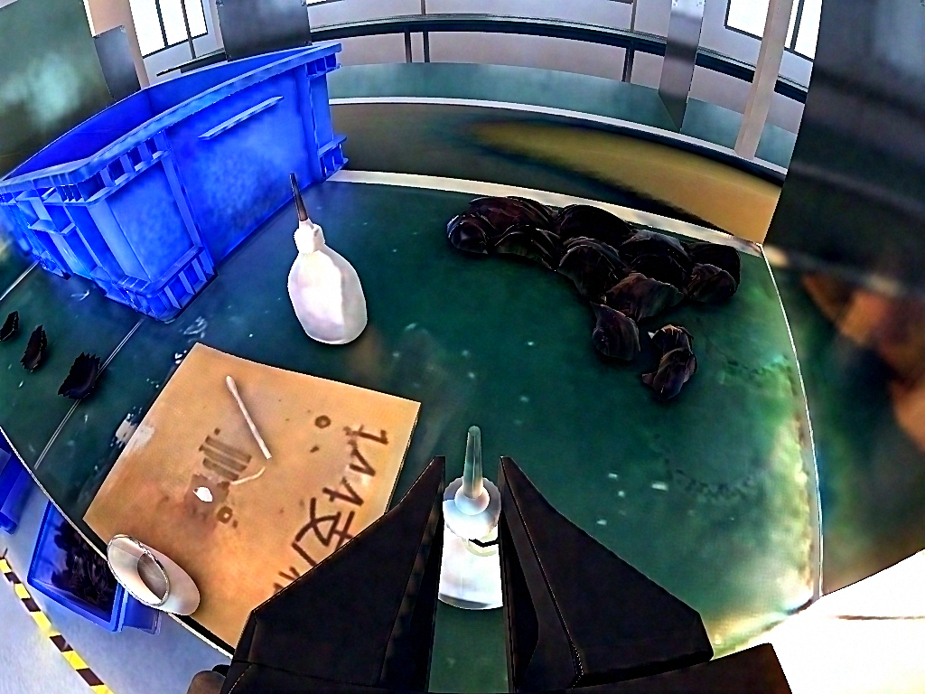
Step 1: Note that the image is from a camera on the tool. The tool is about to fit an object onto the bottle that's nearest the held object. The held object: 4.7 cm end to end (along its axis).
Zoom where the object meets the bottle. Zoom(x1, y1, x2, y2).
zoom(430, 470, 550, 590)
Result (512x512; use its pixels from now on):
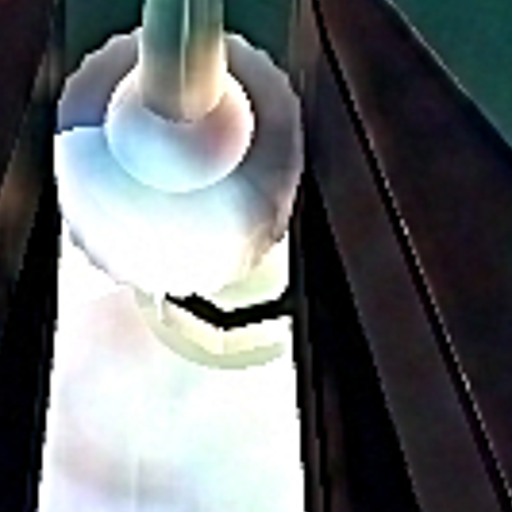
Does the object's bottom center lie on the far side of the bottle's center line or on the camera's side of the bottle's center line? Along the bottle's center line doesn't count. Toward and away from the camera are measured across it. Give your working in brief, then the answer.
Bottom at (176, 185), bottle at (235, 245)
Gap along the axis ≈ 3.3 mm
Pushed straight on, it lands at (176, 199)
Its miss has a component of 42.3 px away from the camera
Scale that way ≈ 13.61 px/mm
Offset = 42.3 / 13.61 = 3.1 mm
=> Far side
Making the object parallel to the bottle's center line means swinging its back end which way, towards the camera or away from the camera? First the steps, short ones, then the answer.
If it were straight, the object would be seen about 18° from end-on
It's seen about 20° from end-on
Its back end leans 20 - 18 = 2° away from the camera, so its bottom points towards the camera
=> Towards
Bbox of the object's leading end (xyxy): [55, 76, 298, 299]
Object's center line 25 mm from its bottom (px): (181, 34)
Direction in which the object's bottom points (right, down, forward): [0.01, 0.68, 0.73]
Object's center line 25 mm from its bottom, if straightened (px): (178, 46)
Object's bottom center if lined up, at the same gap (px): (237, 232)
